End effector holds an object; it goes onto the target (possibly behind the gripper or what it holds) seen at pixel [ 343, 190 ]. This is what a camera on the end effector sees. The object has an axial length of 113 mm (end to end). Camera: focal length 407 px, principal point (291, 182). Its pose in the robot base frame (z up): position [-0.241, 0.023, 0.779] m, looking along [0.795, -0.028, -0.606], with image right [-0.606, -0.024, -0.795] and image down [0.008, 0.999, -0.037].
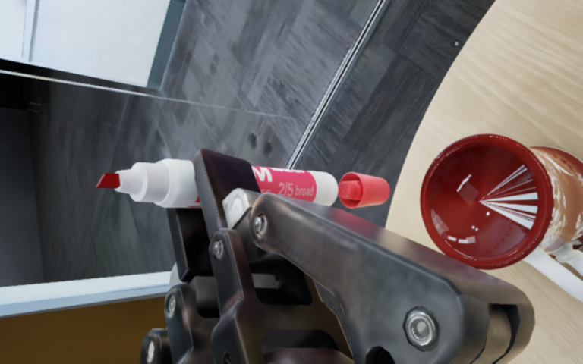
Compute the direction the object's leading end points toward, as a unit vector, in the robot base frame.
[0.19, 0.00, -0.98]
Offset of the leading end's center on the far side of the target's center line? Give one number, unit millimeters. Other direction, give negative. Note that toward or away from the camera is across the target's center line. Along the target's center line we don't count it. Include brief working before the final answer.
Leading end at (324, 190), target at (343, 190)
Gap along the axis ≈ 10.1 mm
Pushed straight on, it lands at (338, 190)
Its miss has a component of 4.6 px away from the camera
Scale that way ≈ 1.36 px/mm
Offset = 4.6 / 1.36 = 3.4 mm
Final answer: 3.4
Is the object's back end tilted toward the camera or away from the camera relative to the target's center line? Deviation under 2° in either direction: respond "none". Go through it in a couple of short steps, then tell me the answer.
Leading end at (324, 190)
50 mm back along its center line: (251, 186)
If it were straight, that would be at (237, 187)
The difference has a component of 11.7 px toward the camera
At about 1.22 px/mm, that's 11.7 / 1.22 = 9.6 mm
Its back end leans asin(9.6 / 50) = 11° that way, so its leading end points away from the camera
Final answer: toward
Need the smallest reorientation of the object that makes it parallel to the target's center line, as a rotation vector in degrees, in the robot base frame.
[0, 11, 0]
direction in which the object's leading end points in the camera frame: [0.66, 0.04, 0.75]
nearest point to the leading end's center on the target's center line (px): (328, 189)
